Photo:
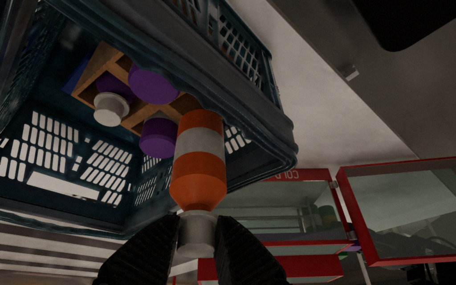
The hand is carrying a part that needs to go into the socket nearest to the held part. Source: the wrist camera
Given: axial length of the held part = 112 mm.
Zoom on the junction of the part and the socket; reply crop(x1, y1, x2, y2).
crop(50, 25, 310, 285)
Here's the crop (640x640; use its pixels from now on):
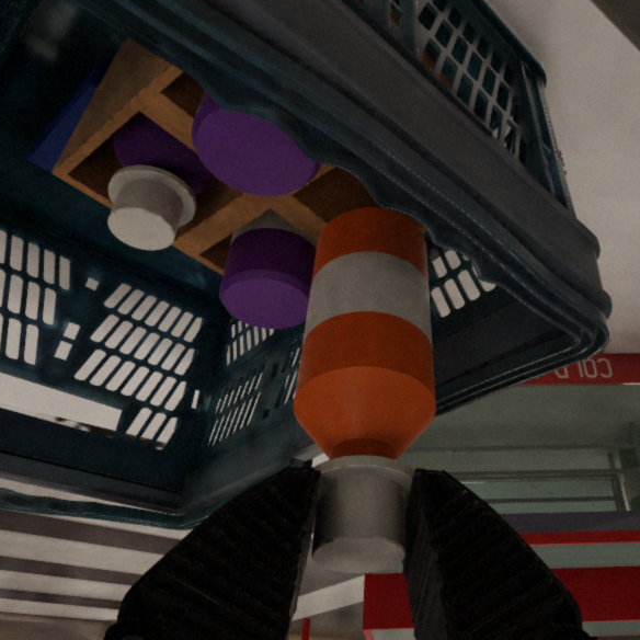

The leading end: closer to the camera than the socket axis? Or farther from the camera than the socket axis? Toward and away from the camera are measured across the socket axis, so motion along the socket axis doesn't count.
Closer

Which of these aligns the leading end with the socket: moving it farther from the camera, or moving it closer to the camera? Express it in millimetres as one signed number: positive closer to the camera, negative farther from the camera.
-3.4

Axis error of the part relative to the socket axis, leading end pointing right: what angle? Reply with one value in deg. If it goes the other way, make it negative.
0

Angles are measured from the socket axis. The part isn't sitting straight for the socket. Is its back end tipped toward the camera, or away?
Toward

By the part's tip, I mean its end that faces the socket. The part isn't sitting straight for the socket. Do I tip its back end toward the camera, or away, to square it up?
Away
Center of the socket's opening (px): (373, 202)
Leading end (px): (372, 246)
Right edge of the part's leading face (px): (423, 249)
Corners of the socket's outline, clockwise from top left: (290, 194), (381, 136), (453, 210), (367, 255)
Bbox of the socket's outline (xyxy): [290, 136, 453, 255]
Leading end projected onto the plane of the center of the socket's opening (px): (374, 196)
